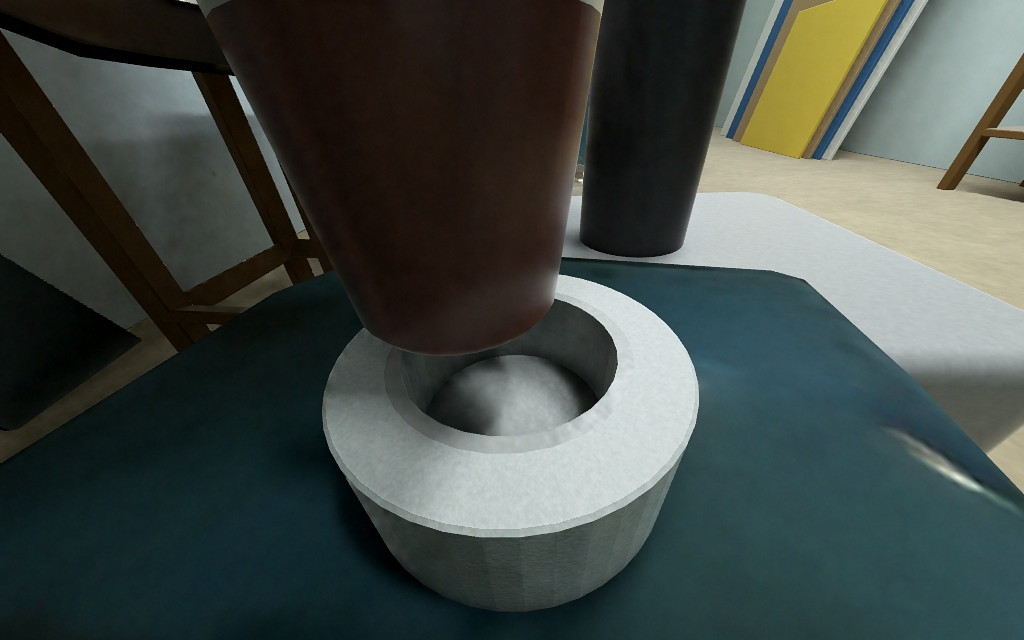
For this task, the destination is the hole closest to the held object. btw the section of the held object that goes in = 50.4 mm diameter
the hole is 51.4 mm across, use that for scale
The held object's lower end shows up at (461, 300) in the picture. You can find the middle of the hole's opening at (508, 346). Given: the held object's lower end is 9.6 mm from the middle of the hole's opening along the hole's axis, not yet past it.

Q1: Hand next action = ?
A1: Shift the held object 10 mm right and 8 mm closer to the camera. Then slide it straight in.
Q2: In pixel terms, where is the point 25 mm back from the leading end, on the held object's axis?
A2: (445, 195)
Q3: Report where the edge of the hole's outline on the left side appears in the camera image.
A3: (401, 359)
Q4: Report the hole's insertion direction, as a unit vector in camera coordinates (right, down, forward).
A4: [0.05, 0.82, 0.56]
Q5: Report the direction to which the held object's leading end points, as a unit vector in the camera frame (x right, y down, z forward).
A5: [0.04, 0.83, 0.56]
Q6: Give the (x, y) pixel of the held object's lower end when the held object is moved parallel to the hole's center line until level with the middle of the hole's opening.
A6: (466, 331)
